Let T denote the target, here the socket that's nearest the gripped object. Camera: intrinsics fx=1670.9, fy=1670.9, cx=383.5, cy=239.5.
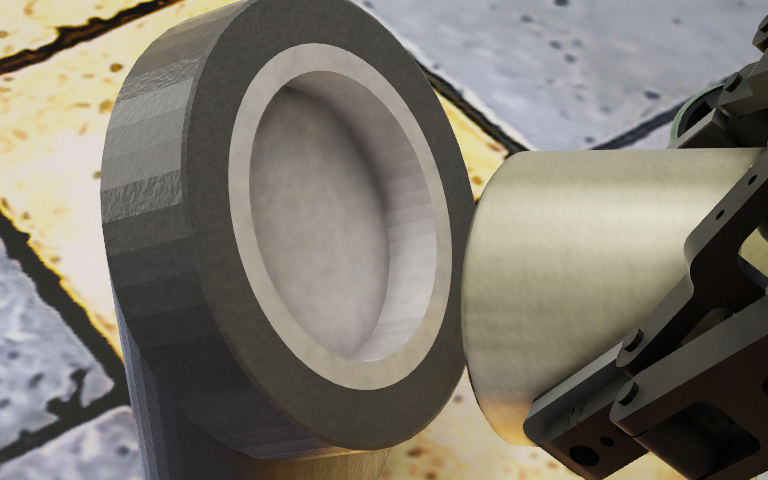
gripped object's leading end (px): [522, 297]
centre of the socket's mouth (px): [349, 214]
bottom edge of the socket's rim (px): [379, 359]
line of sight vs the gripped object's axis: 66 degrees
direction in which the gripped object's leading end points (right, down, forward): [-0.88, -0.01, 0.48]
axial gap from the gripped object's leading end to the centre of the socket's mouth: 28.7 mm
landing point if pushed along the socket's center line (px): [424, 316]
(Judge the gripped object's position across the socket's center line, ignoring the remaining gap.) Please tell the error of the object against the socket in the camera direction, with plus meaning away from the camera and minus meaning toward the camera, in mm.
+21.5 mm
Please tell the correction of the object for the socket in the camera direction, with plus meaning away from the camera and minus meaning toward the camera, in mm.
-21.5 mm
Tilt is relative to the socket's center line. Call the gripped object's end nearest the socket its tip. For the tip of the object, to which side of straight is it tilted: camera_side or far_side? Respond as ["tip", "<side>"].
["tip", "camera_side"]
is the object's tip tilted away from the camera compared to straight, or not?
no
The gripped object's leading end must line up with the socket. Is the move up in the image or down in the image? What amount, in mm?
27.7 mm up
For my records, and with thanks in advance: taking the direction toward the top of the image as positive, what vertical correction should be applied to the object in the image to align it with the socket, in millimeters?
+27.7 mm
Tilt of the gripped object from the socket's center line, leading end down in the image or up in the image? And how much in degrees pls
12 degrees up
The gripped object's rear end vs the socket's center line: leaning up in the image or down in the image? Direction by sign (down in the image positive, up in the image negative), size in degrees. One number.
12
